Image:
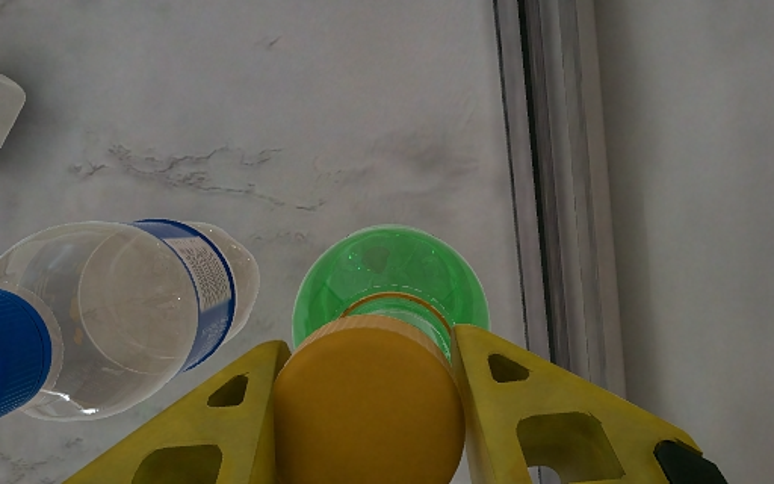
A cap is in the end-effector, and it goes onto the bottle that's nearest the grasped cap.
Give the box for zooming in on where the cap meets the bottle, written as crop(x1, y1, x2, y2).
crop(240, 204, 520, 484)
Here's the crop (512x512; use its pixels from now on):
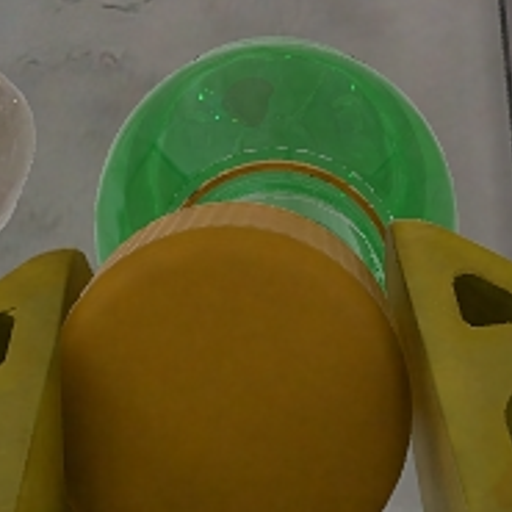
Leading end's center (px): [234, 368]
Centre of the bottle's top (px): [276, 310]
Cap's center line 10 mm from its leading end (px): [228, 404]
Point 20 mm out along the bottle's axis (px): [276, 366]
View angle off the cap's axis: 16°
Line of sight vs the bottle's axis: 14°
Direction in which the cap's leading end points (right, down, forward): [0.02, -0.01, 1.00]

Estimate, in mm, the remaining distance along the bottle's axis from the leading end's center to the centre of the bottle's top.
Can't tell exactly from nearly end-on: about 19 to 32 mm. A look from the side would help.
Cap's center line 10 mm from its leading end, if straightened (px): [229, 406]

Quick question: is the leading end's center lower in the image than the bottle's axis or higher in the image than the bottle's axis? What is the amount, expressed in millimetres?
Higher, 0.4 mm
